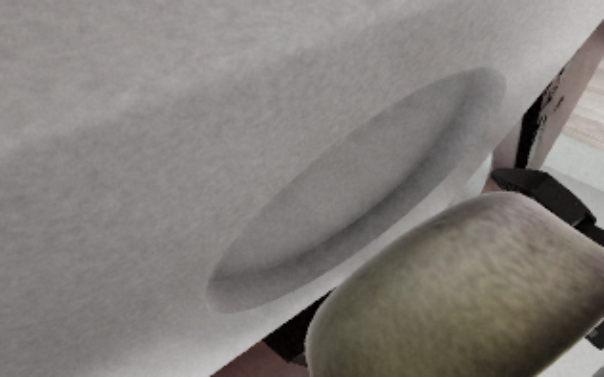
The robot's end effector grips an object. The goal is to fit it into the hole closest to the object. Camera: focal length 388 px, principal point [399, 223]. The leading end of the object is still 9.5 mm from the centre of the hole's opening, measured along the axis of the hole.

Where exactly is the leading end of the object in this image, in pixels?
[400, 247]
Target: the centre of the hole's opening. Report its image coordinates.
[371, 205]
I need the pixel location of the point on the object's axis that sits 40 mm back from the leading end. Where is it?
[471, 350]
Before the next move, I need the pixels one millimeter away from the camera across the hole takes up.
0.9
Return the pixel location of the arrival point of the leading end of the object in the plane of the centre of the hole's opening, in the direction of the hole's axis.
[383, 225]
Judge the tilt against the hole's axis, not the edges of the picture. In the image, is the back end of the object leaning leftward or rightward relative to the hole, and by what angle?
Leftward, 4°
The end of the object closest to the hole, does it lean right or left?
It leans right.
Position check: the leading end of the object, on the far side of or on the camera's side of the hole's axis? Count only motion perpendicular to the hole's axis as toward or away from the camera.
Far side
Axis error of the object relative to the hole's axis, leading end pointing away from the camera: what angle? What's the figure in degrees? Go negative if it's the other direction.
1
